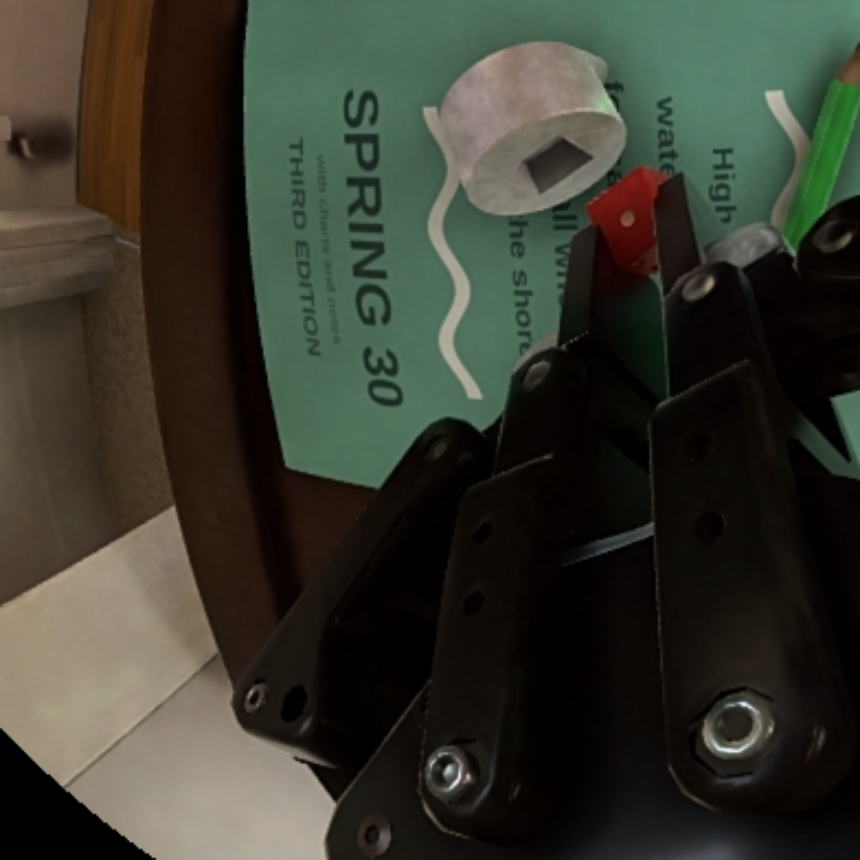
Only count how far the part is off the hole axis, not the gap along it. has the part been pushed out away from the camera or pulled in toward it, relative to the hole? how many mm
pulled in toward the camera, 5 mm
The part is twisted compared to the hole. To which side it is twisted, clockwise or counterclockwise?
Counterclockwise
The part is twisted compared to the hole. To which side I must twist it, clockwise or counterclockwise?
Clockwise
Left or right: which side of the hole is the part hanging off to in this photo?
right
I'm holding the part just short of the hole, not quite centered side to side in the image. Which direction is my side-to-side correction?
Leftward.
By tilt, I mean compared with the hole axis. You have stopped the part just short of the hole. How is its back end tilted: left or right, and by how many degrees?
Left, 3°
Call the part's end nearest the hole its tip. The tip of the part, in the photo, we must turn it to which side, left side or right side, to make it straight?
left
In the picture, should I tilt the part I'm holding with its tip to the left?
Yes
